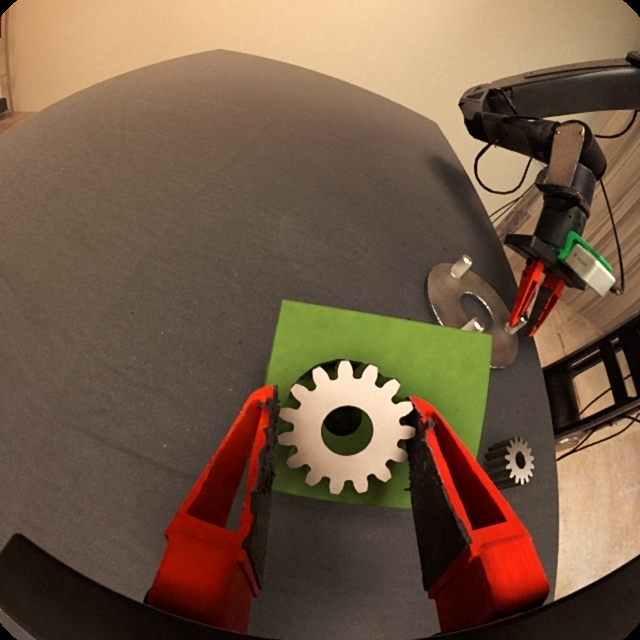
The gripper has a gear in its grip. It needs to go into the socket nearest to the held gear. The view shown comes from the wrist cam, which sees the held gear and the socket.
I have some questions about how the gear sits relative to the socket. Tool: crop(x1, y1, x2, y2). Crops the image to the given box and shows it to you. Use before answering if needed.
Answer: crop(240, 290, 440, 490)
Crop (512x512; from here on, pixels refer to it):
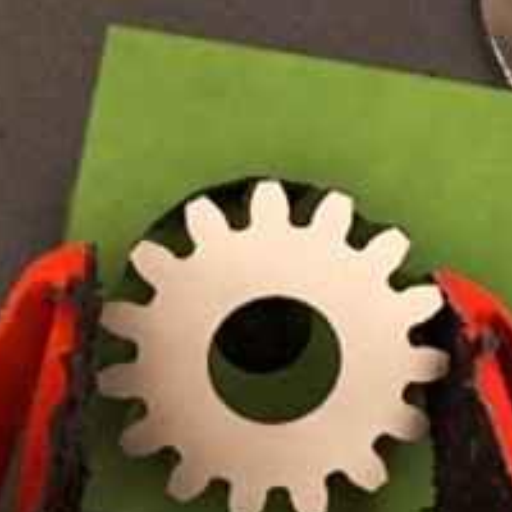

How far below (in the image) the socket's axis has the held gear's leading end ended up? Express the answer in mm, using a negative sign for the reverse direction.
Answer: 0.3

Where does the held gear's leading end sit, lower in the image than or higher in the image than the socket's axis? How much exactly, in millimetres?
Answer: Lower, 0.3 mm

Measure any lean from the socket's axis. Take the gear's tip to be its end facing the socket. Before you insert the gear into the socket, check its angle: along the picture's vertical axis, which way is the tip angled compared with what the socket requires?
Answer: Up

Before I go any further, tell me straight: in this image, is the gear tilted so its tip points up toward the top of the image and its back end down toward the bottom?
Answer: Yes

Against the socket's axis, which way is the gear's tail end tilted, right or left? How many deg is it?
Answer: Right, 1 deg

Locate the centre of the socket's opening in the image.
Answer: (260,321)

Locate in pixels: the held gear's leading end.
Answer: (261,324)

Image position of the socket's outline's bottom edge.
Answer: (259,460)

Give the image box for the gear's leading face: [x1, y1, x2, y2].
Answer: [120, 183, 402, 458]

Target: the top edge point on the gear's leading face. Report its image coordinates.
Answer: (261,182)

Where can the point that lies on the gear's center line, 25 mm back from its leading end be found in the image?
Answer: (274,360)

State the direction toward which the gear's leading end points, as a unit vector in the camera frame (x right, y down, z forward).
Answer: [0.01, 0.15, 0.99]

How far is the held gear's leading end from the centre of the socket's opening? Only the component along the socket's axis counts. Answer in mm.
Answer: Hard to tell when looking along the axis: roughly 0 to 7 mm. A look from the side would settle it.

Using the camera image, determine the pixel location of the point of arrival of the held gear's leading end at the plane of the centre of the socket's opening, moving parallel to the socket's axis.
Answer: (261,323)

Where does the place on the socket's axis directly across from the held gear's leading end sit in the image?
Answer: (261,322)

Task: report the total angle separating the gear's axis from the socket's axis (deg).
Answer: 3 deg
